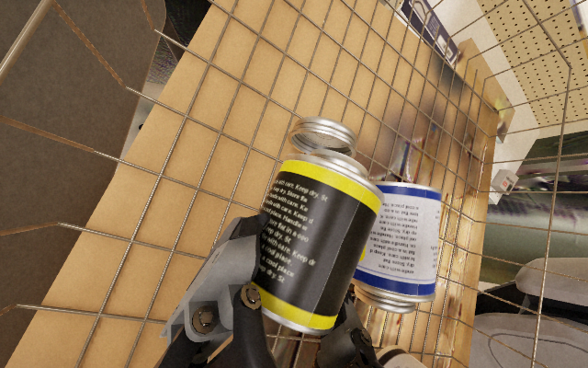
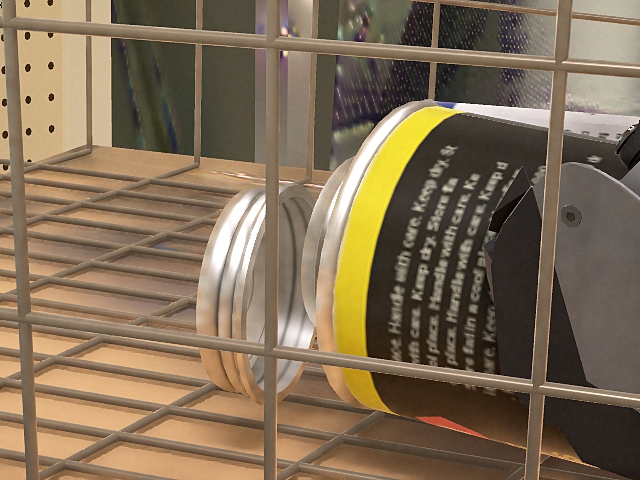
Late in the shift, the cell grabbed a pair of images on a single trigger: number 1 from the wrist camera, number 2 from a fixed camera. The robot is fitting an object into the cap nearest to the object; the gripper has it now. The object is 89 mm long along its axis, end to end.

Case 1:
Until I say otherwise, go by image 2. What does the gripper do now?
Tilt the object's tail end 5.0° toward the top of the picture and 6.9° to the far side, pivoting on its leading end. Move the object 12.9 mm toward the bottom of the picture and 7.9 mm to the near side. Then push it straight in.
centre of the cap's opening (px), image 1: (320, 148)
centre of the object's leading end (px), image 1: (338, 164)
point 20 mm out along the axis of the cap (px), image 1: (312, 174)
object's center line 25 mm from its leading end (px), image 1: (323, 198)
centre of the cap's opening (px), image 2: (285, 295)
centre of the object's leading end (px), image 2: (346, 243)
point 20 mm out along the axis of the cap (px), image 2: (371, 307)
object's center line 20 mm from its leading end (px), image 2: (427, 262)
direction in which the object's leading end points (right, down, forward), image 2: [-0.87, -0.20, 0.46]
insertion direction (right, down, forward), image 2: [-0.93, -0.12, 0.35]
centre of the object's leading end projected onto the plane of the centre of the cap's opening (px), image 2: (305, 238)
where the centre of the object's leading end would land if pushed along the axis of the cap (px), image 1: (342, 151)

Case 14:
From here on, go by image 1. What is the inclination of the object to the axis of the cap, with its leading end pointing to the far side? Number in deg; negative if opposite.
1.3

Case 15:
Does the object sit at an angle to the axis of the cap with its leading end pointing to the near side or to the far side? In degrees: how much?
far side, 1.3°

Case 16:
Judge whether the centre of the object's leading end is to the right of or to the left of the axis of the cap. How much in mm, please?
right, 14.7 mm

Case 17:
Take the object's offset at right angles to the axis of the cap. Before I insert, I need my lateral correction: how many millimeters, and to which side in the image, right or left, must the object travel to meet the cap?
14.7 mm, left
